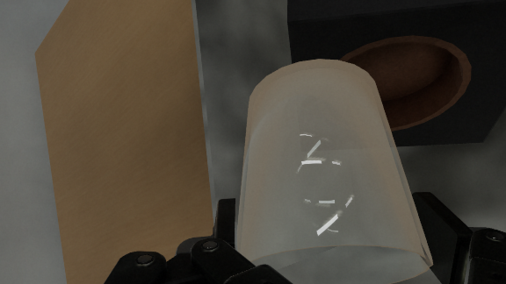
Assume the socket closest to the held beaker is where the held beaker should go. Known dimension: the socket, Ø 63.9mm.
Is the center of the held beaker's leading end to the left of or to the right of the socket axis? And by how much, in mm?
Left, 36.4 mm

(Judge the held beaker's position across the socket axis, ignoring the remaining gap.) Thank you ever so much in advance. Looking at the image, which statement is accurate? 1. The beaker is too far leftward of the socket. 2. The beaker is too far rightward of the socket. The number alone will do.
1

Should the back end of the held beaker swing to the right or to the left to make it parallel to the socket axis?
Left

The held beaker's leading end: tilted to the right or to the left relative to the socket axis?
Left

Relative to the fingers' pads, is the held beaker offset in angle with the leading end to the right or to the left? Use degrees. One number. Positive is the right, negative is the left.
1.1

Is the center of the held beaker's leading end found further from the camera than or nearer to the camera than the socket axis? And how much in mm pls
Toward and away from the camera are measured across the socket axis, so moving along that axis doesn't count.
Nearer, 13.3 mm

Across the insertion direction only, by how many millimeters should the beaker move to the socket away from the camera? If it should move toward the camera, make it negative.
+13.3 mm

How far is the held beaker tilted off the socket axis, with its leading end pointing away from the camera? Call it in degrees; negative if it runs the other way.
-1.0
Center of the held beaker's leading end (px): (311, 104)
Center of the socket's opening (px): (389, 92)
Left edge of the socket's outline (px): (322, 101)
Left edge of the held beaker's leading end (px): (250, 116)
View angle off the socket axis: 52.0 deg
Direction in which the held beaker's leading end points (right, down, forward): [-0.01, -0.90, 0.44]
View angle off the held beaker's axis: 53.1 deg
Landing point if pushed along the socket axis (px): (311, 85)
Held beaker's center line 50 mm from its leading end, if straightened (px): (314, 201)
